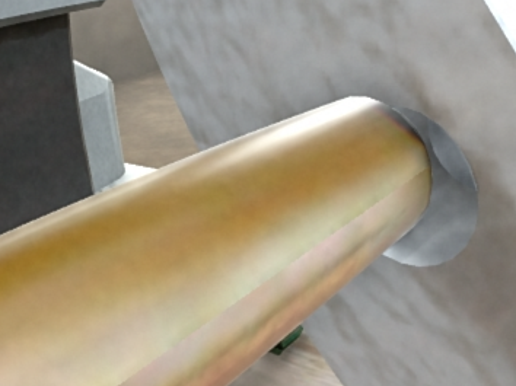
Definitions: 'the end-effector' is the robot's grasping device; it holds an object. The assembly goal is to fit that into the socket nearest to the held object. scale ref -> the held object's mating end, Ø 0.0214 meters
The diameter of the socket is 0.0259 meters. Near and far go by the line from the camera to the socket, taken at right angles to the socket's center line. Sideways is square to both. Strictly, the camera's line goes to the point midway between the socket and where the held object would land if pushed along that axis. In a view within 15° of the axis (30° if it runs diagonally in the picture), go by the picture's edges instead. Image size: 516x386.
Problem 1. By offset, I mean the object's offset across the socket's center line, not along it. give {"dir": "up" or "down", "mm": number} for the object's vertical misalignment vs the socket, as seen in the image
{"dir": "up", "mm": 5}
